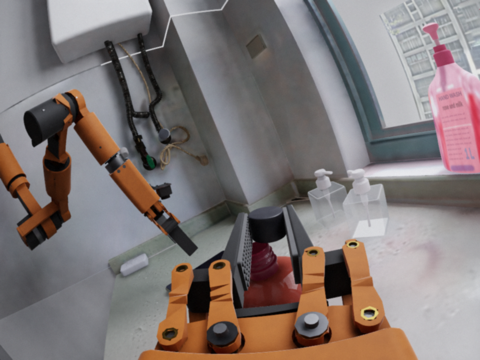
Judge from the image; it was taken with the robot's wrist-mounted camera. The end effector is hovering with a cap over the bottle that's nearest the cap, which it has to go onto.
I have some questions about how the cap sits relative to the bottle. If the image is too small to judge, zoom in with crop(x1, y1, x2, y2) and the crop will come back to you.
crop(210, 180, 320, 290)
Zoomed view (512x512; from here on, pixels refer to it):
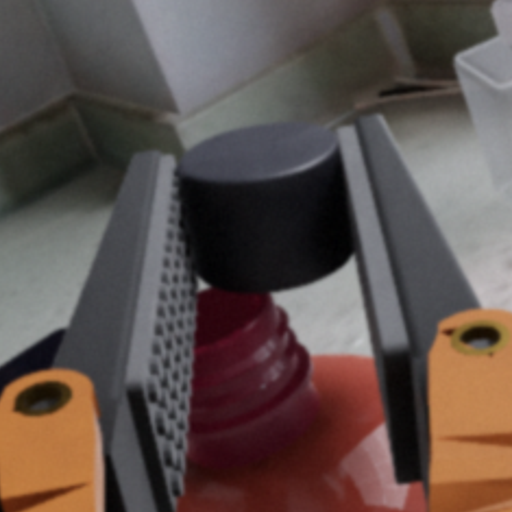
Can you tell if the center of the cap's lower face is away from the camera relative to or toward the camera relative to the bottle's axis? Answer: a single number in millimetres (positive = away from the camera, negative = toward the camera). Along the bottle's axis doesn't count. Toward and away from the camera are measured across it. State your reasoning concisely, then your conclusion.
Bottom at (275, 256), bottle at (204, 317)
Gap along the axis ≈ 3.1 mm
Pushed straight on, it lands at (282, 272)
Its miss has a component of 11.6 px away from the camera
Scale that way ≈ 2.68 px/mm
Offset = 11.6 / 2.68 = 4.3 mm
So: +4.3
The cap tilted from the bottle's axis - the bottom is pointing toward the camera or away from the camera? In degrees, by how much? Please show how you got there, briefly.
If it were straight, the cap would be seen about 66° from end-on
It's seen about 65° from end-on
Its rear end leans 66 - 65 = 1° toward the camera, so its bottom points away from the camera
So: away, 1°
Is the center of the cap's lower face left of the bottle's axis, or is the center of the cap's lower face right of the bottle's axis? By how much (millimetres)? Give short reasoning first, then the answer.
Bottom at (275, 256), bottle at (204, 317)
Gap along the axis ≈ 3.1 mm
Pushed straight on, it lands at (282, 272)
Its miss has a component of 88.9 px right
Scale that way ≈ 6.31 px/mm
Offset = 88.9 / 6.31 = 14.1 mm
So: right, 14.1 mm
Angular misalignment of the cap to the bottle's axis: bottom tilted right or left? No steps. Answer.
left
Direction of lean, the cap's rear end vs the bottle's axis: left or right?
right
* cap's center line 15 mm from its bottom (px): (261, 170)
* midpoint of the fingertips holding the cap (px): (267, 200)
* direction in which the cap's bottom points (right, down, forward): [0.19, 0.97, 0.18]
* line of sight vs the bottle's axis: 64°
